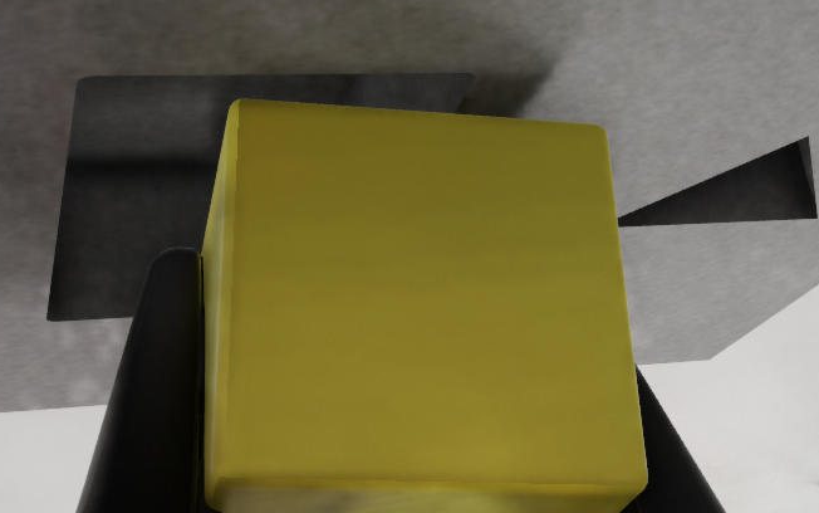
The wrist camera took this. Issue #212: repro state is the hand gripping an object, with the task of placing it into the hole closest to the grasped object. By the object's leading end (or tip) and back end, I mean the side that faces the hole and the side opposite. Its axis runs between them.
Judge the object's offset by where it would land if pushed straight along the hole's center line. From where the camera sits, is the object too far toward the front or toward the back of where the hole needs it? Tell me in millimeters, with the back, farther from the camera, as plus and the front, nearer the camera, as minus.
+2.2 mm
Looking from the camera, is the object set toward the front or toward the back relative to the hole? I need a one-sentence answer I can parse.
It is set toward the back.
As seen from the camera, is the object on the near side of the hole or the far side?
far
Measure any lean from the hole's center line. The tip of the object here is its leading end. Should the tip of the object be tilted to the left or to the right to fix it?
The tip should be tilted to the left.
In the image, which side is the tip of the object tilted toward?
Right
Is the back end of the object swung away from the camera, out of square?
No
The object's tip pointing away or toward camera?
away
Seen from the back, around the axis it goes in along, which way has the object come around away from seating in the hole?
Counterclockwise
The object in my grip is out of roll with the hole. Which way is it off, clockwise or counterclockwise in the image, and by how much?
Counterclockwise, by 2.4°.
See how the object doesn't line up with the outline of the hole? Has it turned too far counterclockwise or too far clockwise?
counterclockwise
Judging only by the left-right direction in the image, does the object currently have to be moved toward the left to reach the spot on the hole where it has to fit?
Yes
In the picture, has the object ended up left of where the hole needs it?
No
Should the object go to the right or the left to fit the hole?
It should go to the left.
